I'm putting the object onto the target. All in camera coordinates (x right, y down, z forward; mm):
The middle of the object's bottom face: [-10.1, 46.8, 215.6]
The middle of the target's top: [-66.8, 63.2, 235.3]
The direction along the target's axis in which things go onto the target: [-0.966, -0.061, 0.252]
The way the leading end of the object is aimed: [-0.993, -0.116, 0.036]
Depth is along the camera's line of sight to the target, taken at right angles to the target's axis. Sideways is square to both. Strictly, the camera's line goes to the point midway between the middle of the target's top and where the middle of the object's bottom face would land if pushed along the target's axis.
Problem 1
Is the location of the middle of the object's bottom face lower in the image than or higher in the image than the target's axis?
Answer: higher
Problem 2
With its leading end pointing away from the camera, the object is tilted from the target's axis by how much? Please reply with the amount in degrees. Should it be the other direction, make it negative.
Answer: -13
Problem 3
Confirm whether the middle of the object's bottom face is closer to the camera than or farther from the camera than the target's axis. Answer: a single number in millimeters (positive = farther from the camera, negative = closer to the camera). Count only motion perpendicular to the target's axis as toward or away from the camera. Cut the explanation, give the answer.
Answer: -10.1
